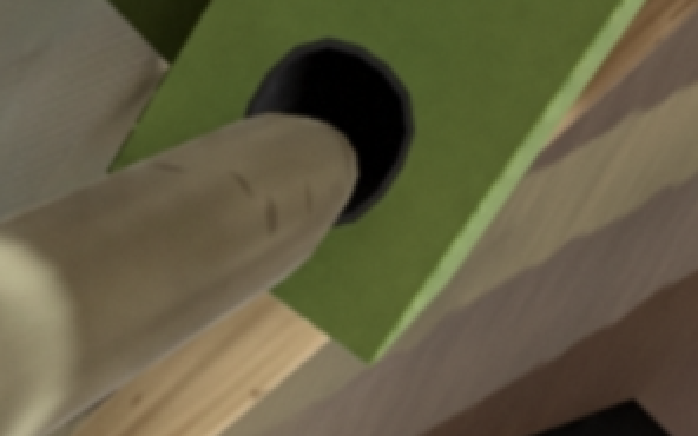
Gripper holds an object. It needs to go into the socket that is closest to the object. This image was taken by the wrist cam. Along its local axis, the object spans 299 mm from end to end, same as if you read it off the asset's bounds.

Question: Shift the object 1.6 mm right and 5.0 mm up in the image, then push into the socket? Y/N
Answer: No. Swing the object's tail end 4° left and 8° down in the image, pivoting on its leading end. Then make that move, and guide it straight in.
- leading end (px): x=301, y=178
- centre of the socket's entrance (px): x=324, y=134
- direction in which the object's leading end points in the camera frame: [0.36, -0.11, 0.93]
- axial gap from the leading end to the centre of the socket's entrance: 3.7 mm
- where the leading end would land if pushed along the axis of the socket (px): x=311, y=170
